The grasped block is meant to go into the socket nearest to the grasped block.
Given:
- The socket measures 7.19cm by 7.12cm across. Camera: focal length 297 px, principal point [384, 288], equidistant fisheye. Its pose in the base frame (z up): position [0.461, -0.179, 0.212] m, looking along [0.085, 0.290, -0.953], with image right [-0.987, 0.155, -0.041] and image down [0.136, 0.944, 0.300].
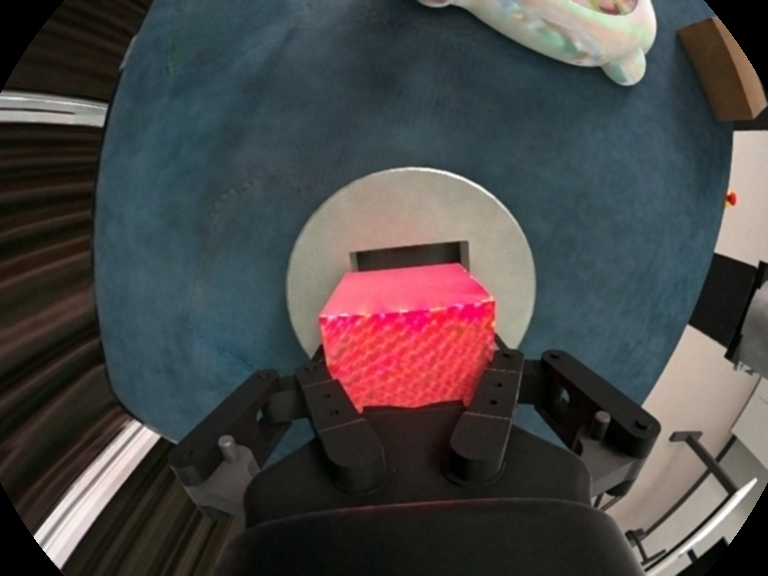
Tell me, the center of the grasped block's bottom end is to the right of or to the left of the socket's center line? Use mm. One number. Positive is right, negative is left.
-5.6

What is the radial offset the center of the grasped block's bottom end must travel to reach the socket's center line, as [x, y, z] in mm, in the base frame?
[-5.9, -11.0, 0.0]

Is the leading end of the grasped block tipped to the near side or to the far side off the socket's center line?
far side

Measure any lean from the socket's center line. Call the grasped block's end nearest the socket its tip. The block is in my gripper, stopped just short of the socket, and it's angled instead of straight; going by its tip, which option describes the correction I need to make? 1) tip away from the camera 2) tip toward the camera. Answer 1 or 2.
2

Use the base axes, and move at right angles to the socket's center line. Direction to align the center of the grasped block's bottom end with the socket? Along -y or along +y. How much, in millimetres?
-y, 11.0 mm

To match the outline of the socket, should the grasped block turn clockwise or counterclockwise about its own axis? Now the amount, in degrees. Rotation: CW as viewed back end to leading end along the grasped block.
counterclockwise, 1°

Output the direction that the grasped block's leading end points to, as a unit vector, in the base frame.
[0.00, 0.03, -1.00]

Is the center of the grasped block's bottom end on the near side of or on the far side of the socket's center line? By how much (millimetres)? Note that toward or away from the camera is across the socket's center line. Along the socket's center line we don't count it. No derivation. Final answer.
far side, 11.1 mm

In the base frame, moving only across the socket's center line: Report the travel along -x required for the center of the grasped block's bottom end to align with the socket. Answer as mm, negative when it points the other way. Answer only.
5.9

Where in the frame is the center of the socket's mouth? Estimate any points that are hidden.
[413, 303]

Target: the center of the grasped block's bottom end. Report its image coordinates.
[406, 322]

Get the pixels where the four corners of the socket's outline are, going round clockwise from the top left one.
[347, 252], [468, 240], [470, 348], [364, 358]

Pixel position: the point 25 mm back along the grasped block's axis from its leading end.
[407, 339]

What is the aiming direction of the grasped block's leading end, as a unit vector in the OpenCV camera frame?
[0.04, -0.27, 0.96]

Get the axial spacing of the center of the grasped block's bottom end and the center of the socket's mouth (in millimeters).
1.1 mm

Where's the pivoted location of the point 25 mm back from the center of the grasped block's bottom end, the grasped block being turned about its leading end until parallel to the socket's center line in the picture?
[407, 340]

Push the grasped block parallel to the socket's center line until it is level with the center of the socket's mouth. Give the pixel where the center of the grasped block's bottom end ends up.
[406, 321]
